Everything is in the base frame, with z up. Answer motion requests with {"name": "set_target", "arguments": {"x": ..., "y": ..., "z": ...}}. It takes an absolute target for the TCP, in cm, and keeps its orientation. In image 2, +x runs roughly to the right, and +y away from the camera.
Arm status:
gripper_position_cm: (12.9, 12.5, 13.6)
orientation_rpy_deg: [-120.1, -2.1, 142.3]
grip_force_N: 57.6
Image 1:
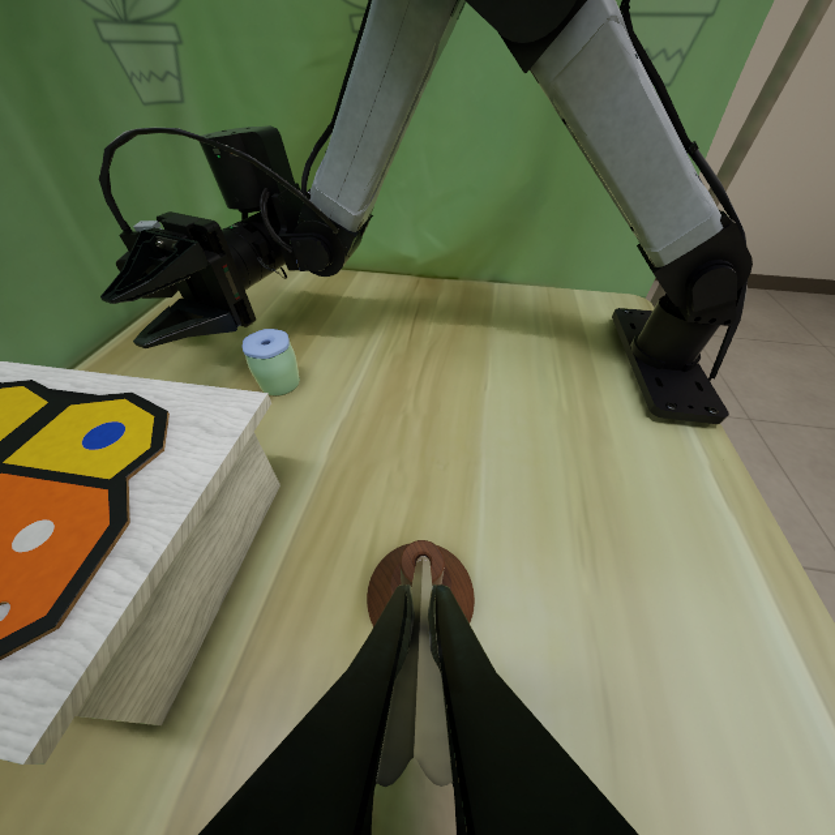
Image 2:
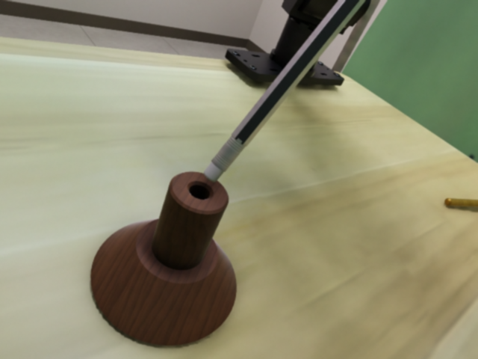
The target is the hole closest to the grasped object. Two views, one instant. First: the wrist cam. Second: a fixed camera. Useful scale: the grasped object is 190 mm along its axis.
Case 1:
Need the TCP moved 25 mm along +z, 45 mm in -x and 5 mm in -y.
{"name": "set_target", "arguments": {"x": 8.4, "y": 12.0, "z": 16.1}}
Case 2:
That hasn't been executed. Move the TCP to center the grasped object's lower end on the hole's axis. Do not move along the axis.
{"name": "set_target", "arguments": {"x": 12.7, "y": 12.3, "z": 13.6}}
